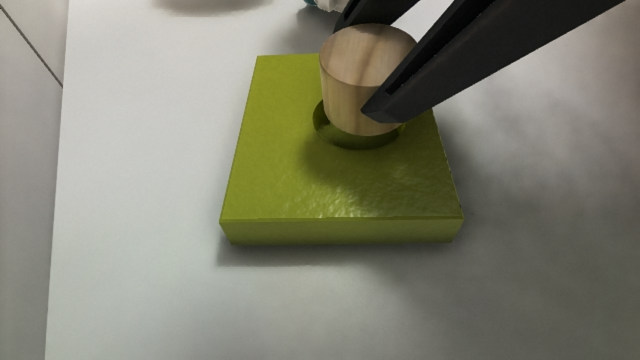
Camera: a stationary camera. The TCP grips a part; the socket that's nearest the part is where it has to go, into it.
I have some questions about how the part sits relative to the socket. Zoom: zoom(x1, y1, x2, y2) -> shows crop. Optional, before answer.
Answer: zoom(280, 40, 490, 250)
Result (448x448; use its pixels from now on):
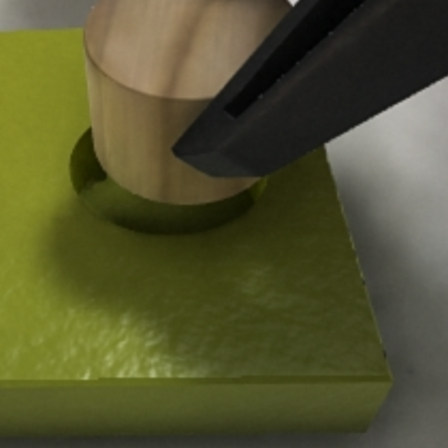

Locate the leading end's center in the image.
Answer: x=185, y=135

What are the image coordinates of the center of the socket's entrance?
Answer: x=167, y=163

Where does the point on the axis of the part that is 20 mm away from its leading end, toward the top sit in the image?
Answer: x=189, y=34

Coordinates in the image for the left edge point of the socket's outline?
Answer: x=70, y=159

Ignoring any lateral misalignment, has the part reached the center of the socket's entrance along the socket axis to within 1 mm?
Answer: no

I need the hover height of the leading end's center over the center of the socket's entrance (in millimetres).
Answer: 9.2 mm

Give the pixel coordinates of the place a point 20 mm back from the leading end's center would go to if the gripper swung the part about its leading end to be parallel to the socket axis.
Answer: x=193, y=28

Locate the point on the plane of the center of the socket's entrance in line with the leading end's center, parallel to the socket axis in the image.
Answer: x=182, y=176

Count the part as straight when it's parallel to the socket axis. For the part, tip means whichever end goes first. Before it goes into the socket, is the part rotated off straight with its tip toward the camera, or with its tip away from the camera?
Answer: It's rotated with its tip away from the camera.

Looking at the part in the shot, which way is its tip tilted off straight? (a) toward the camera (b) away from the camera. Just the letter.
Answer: b

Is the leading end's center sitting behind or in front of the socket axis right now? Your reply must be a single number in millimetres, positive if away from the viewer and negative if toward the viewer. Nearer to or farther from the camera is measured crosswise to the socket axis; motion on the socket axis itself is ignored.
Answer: -3.4

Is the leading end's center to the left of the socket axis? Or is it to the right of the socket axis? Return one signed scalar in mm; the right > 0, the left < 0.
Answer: 2.8

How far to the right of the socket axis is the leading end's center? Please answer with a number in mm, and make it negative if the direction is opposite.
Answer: 2.8
